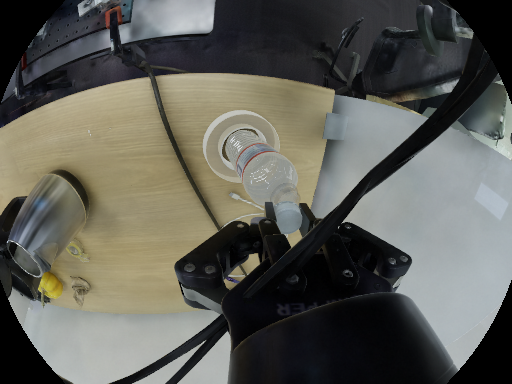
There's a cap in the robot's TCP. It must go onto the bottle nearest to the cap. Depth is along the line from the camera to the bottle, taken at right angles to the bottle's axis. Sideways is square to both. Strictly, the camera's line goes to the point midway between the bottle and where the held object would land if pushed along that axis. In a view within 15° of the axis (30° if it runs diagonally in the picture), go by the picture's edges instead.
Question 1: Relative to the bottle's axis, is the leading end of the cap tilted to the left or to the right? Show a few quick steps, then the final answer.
Leading end at (285, 215)
10 mm back along its center line: (287, 221)
If it were straight, that would be at (290, 221)
The difference has a component of 2.0 px to the left
At about 1.17 px/mm, that's 2.0 / 1.17 = 1.7 mm
Its rear end leans asin(1.7 / 10) = 10° that way, so its leading end points to the right
So: right

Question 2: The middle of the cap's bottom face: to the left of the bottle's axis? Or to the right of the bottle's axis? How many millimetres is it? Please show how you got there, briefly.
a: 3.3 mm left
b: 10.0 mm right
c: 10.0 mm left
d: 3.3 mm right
Leading end at (285, 215), bottle at (289, 202)
Gap along the axis ≈ 13.7 mm
Pushed straight on, it lands at (279, 206)
Its miss has a component of 10.4 px to the left
Scale that way ≈ 1.04 px/mm
Offset = 10.4 / 1.04 = 10.0 mm
So: c

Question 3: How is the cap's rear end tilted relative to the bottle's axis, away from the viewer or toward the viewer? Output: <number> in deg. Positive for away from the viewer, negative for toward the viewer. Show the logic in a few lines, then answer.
Leading end at (285, 215)
10 mm back along its center line: (287, 221)
If it were straight, that would be at (290, 221)
The difference has a component of 2.1 px toward the viewer
At about 0.76 px/mm, that's 2.1 / 0.76 = 2.8 mm
Its rear end leans asin(2.8 / 10) = 16° that way, so its leading end points away from the viewer
So: -16
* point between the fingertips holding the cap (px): (284, 212)
